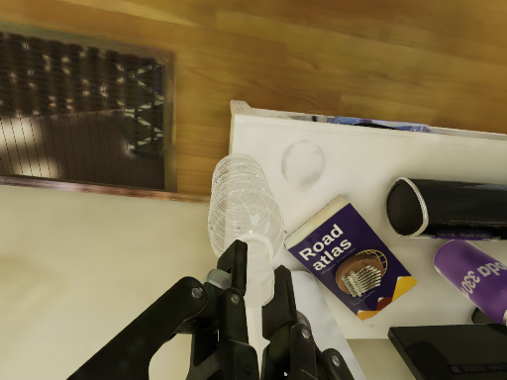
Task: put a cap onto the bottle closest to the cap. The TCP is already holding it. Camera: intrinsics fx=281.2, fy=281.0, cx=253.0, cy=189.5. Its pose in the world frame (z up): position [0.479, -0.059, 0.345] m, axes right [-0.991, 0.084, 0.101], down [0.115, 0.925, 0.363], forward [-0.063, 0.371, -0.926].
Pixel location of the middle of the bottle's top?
[252, 264]

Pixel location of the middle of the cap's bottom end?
[250, 274]

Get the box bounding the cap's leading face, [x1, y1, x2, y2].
[226, 256, 274, 289]

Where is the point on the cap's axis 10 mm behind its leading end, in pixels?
[248, 288]

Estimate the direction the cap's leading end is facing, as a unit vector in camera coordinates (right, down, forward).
[0.06, -0.54, 0.84]

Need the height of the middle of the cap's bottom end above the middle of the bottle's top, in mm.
16.0 mm

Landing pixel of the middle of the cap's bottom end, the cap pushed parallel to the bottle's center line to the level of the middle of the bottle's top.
[247, 258]

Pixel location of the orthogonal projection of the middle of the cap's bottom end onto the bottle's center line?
[254, 280]

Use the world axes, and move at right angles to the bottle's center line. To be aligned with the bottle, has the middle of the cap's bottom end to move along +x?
No

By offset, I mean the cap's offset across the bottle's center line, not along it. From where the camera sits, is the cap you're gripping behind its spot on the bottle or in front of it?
In front

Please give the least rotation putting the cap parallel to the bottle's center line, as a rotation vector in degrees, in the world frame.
[11, -10, 0]

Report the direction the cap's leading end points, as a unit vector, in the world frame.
[-0.17, -0.19, -0.97]

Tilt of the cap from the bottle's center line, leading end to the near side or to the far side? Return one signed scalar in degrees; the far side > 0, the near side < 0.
-11

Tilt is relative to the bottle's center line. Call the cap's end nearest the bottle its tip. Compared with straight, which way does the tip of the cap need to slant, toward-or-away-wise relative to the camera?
Away from the camera

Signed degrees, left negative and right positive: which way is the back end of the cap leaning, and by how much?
-10°

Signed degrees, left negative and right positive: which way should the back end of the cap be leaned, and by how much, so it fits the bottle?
+10°

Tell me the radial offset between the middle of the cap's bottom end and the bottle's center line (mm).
6.0 mm
